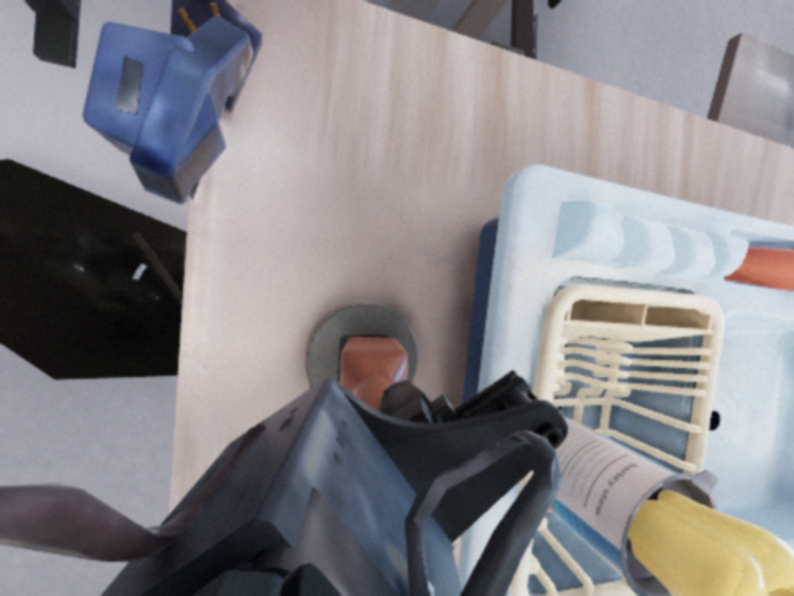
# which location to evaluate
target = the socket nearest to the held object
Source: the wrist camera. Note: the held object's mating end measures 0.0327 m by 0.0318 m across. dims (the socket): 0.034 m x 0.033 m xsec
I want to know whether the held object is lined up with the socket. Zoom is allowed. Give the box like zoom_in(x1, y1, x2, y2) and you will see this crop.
zoom_in(280, 250, 470, 440)
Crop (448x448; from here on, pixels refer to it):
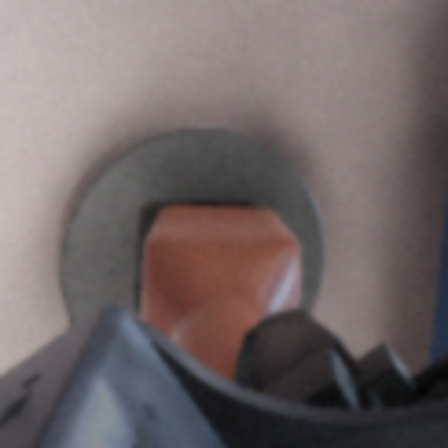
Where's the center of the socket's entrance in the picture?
(199, 262)
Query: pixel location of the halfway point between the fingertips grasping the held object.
(233, 413)
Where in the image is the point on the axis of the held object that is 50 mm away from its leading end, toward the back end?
(220, 330)
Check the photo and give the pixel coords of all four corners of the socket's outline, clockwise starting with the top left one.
(140, 200), (263, 203), (255, 321), (132, 323)
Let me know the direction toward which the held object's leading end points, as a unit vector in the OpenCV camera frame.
[-0.08, -0.11, 0.99]
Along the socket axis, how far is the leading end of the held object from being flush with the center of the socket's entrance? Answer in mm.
Unclear at this size: probably 0 to 17 mm. A closer look would settle it.
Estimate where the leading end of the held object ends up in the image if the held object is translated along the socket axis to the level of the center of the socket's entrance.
(210, 258)
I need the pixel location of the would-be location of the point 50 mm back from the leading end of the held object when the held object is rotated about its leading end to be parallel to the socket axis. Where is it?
(275, 317)
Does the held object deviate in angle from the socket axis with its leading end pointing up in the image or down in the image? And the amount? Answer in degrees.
Up, 2.4°
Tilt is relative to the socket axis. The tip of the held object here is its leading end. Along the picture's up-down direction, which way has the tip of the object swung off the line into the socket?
Upward
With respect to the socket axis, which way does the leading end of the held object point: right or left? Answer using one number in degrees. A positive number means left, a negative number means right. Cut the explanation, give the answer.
-13.4
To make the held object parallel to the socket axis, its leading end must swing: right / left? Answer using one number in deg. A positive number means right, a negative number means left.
-13.4
